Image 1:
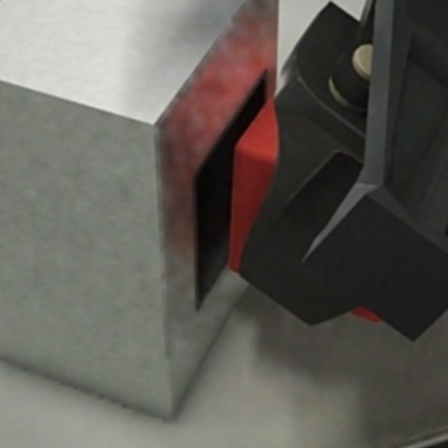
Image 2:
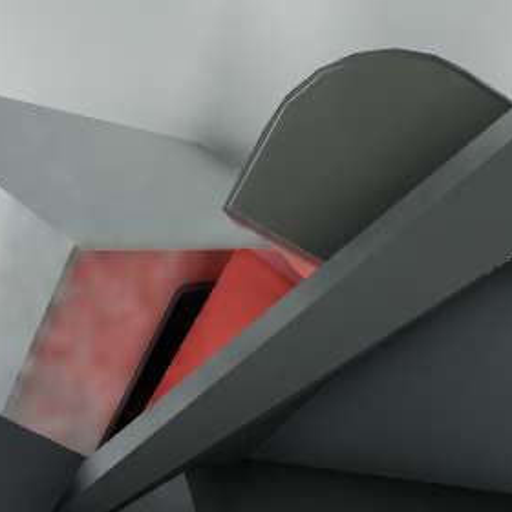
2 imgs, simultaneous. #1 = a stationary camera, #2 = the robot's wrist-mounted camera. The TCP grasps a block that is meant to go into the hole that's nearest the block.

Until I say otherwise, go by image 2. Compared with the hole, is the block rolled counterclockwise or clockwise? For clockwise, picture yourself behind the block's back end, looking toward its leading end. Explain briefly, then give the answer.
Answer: Across its leading end, its midline runs from (190, 408) to (286, 245)
Matched to the hole, that would run from (192, 407) to (285, 245)
So it's rolled about 2° clockwise
Answer: clockwise
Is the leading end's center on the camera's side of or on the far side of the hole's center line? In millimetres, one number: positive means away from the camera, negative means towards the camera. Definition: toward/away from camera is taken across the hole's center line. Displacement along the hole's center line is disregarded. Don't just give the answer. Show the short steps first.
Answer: Image 2: leading end at (236, 330), hole at (198, 369)
Image 1: leading end at (261, 163), hole at (231, 190)
Let g be the gap along the axis, d the offset away from image 2's camera, and s the offset downward in image 2
s ≈ -9.8 mm
In image 2 it looks 0.8 mm out along the axis: 0.93 g + 0.37 d + 0.01 s = 0.8
In image 1 it looks -7.7 mm across the axis (down is positive): 0.93 d + 0.36 s = -7.7
Solving: g = 2.8 mm, d = -4.5 mm
Answer: -4.5
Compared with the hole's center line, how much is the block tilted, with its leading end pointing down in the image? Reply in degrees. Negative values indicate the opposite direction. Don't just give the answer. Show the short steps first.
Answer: Leading end at (236, 330)
10 mm back along its center line: (279, 363)
If it were straight, that would be at (279, 362)
The difference has a component of 0.6 px down in the image
At about 5.69 px/mm, that's 0.6 / 5.69 = 0.1 mm
Its back end leans asin(0.1 / 10) = 1° that way, so its leading end points up in the image
Answer: -1
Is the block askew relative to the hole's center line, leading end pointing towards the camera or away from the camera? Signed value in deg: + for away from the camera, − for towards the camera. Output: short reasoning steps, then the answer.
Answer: Leading end at (236, 330)
10 mm back along its center line: (279, 363)
If it were straight, that would be at (279, 362)
The difference has a component of 0.5 px away from the camera
At about 1.67 px/mm, that's 0.5 / 1.67 = 0.3 mm
Its back end leans asin(0.3 / 10) = 2° that way, so its leading end points towards the camera
Answer: -2
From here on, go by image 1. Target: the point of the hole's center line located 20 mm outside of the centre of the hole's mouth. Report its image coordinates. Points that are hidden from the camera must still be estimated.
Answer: (315, 215)
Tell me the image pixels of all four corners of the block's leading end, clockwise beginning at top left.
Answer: (297, 55), (287, 179), (225, 272), (232, 145)
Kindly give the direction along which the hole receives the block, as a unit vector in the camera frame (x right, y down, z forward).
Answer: [-0.92, -0.26, 0.30]
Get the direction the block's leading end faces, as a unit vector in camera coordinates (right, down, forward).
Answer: [-0.91, -0.29, 0.30]
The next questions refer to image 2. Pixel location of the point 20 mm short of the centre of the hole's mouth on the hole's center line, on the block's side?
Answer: (281, 434)
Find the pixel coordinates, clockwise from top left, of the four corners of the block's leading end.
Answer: (235, 242), (325, 247), (237, 391), (129, 429)
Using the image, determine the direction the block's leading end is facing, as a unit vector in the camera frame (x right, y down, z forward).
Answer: [-0.78, -0.59, 0.21]
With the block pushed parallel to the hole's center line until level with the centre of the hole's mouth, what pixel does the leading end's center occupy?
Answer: (224, 321)
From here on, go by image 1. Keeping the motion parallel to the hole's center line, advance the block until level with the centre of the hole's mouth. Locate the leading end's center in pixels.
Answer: (250, 160)
